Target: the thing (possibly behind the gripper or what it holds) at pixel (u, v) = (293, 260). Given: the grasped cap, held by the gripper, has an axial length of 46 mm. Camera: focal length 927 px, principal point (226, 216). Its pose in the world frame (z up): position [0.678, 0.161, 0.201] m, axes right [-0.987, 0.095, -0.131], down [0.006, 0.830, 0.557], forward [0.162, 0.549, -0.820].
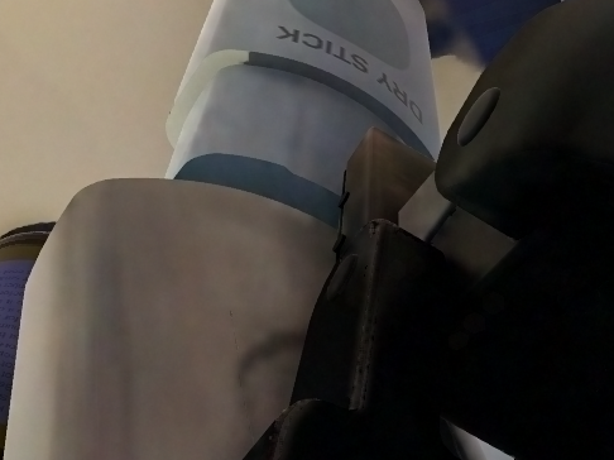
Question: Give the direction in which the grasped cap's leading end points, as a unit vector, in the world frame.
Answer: [0.24, 0.02, -0.97]
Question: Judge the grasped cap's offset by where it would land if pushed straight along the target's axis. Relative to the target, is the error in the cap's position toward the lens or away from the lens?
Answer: Toward the lens
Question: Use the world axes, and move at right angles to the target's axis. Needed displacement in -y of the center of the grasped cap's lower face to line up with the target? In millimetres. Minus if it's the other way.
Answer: -8
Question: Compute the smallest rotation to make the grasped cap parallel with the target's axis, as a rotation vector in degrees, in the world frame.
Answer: [-1, 14, 0]
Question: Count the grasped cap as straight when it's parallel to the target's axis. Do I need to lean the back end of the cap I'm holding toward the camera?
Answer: No.
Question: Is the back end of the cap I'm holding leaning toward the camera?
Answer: Yes.
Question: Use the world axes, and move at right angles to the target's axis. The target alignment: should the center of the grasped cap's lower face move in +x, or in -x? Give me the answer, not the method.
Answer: -x
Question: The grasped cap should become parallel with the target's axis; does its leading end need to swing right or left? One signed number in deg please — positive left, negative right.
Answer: -13
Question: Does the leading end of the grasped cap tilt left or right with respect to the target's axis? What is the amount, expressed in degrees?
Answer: 13° left
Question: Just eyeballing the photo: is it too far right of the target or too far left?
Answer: It's too far left.
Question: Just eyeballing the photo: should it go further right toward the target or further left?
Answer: It should go further right.
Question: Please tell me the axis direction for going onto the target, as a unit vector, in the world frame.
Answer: [0.00, 0.00, -1.00]
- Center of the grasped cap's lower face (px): (229, 311)
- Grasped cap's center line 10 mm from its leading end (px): (240, 369)
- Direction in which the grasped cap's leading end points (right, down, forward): [-0.11, -0.52, 0.85]
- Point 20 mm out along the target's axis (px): (281, 361)
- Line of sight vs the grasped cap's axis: 38°
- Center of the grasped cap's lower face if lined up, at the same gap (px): (280, 363)
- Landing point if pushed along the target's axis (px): (249, 212)
